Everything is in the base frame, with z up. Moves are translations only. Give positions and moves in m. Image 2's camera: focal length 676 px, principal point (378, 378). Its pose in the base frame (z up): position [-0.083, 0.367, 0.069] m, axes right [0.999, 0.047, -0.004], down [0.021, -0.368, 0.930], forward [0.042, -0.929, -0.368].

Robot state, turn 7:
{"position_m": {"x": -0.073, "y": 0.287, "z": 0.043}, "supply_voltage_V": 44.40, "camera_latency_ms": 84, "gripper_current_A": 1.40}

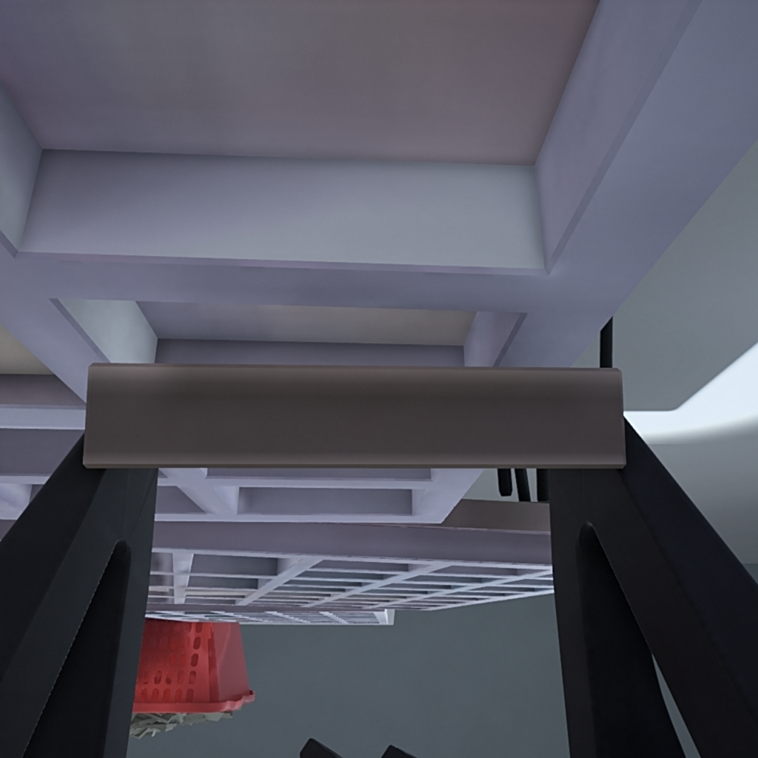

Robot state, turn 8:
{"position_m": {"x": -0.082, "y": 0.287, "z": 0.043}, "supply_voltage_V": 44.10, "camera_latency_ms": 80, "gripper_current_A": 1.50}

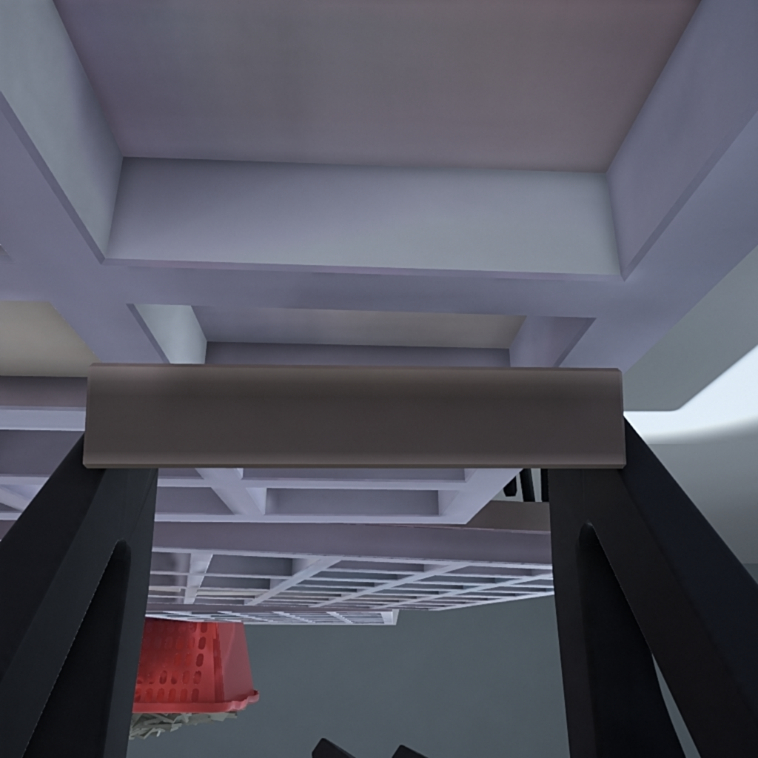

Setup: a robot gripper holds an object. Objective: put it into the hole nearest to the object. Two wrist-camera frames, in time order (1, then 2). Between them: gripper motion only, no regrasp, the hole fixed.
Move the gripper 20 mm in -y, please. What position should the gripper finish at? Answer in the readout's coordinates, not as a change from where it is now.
{"x": -0.082, "y": 0.267, "z": 0.043}
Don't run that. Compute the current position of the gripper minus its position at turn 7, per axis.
{"x": -0.009, "y": 0.000, "z": 0.000}
